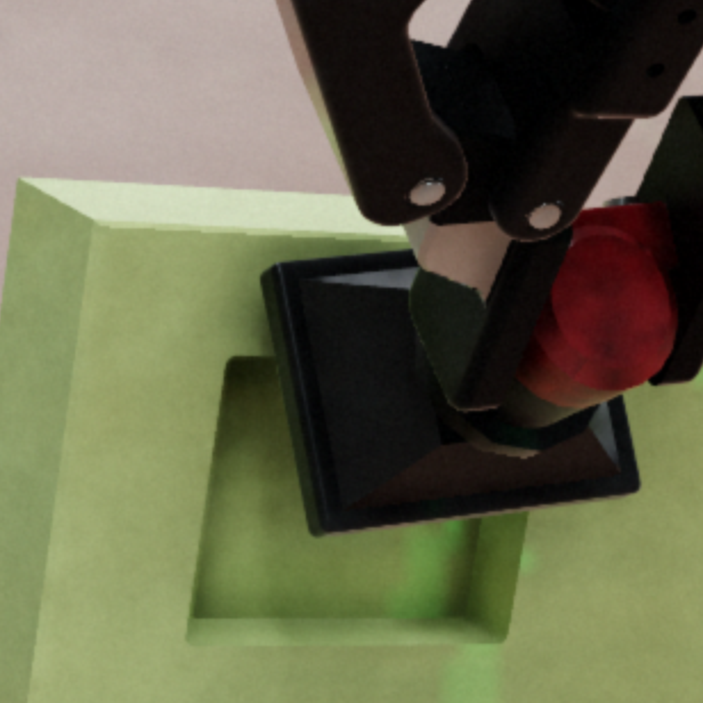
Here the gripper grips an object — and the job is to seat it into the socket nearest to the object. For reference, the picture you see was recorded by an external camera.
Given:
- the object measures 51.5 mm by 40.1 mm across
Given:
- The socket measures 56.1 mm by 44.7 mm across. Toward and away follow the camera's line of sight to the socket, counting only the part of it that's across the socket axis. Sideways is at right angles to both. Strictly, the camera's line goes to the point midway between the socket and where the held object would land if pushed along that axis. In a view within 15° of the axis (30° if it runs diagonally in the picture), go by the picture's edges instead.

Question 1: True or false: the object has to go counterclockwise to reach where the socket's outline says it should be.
False.
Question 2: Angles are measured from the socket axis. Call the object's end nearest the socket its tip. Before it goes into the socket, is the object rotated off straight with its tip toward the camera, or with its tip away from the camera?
It's rotated with its tip away from the camera.
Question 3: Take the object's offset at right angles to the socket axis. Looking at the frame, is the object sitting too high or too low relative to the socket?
Too high
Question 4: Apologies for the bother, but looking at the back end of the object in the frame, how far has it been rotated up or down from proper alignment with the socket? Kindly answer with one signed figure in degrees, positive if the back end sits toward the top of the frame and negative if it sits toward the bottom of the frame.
+23°
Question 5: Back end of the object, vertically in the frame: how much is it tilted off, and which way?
23°, up
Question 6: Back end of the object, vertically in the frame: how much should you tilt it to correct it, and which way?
23°, down
